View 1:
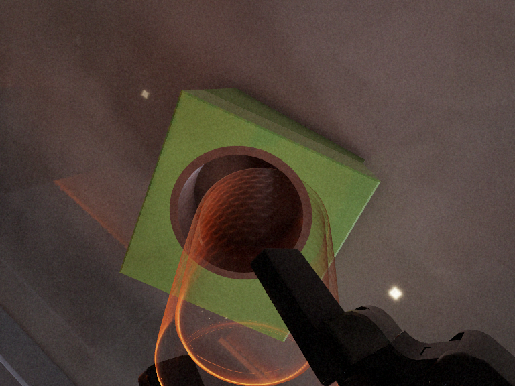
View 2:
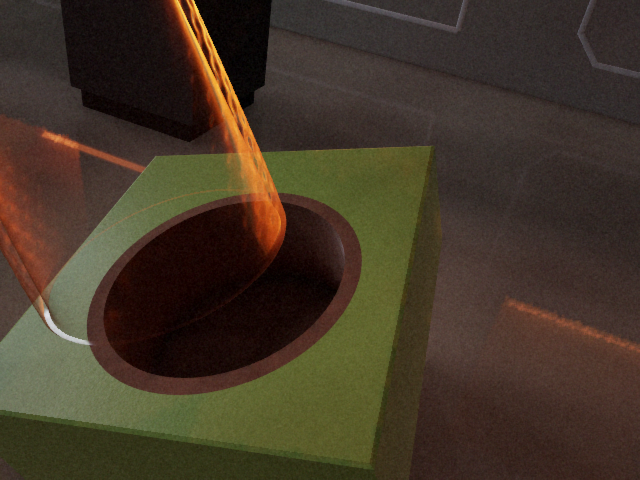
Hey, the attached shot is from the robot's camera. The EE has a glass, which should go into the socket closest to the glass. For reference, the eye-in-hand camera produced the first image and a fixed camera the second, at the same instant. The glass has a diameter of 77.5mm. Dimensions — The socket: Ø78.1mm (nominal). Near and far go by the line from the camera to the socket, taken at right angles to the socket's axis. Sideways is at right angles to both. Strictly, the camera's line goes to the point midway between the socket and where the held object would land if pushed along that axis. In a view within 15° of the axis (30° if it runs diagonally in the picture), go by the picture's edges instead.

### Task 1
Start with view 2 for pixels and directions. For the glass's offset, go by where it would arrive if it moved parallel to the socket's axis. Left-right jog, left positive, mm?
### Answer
-13 mm
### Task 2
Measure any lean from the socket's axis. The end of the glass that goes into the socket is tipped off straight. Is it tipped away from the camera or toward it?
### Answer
toward
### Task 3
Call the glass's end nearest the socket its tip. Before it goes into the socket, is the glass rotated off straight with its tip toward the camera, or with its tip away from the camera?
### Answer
It's rotated with its tip toward the camera.
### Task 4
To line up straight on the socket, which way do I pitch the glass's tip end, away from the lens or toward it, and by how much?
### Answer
Away from the lens, 6°
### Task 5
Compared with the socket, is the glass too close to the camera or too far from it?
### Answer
Too far
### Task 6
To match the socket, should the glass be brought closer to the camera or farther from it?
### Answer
Closer
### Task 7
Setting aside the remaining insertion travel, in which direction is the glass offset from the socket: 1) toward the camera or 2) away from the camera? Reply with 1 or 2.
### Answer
2
